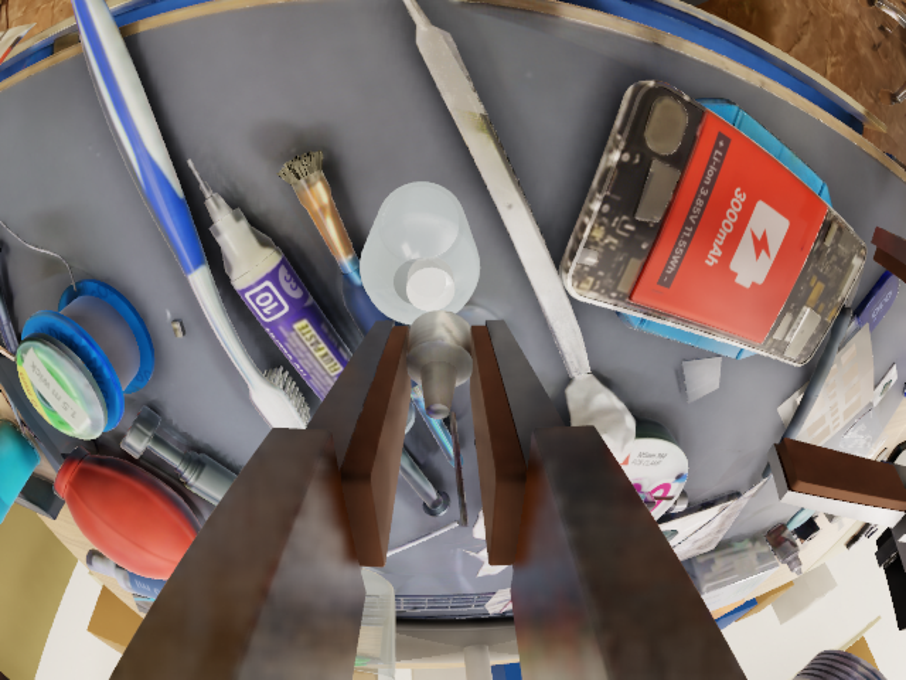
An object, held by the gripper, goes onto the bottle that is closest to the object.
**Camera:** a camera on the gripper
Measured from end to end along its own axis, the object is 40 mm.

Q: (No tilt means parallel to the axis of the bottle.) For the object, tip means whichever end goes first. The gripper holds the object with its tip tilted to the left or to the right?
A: The tip is tilted to the right.

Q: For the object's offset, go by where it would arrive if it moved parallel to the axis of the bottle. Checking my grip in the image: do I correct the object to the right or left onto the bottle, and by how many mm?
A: Left, 1.2 mm

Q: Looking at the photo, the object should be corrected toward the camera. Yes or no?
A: Yes

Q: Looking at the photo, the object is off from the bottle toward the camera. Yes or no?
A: No

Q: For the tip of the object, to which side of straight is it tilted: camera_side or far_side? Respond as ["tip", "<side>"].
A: ["tip", "camera_side"]

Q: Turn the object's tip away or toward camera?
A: away

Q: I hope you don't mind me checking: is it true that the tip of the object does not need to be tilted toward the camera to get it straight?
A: Yes
